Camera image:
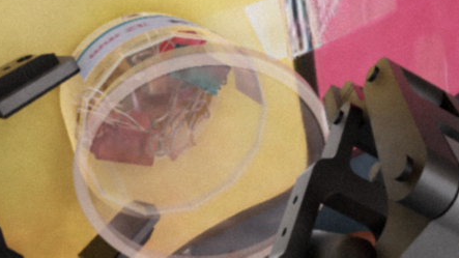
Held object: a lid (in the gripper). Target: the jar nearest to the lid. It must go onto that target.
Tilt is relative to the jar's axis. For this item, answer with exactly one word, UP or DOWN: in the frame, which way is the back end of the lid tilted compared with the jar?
DOWN
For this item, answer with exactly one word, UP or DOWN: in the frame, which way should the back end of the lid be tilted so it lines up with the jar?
UP
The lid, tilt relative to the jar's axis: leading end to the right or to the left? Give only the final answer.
right
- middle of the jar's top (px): (184, 127)
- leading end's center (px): (213, 160)
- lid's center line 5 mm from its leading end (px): (213, 167)
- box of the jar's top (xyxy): [78, 34, 265, 214]
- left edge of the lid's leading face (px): (80, 171)
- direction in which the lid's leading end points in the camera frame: [-0.21, -0.36, 0.91]
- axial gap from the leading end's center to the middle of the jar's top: 37.2 mm
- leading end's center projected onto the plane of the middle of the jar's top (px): (182, 127)
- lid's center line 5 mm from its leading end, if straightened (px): (218, 166)
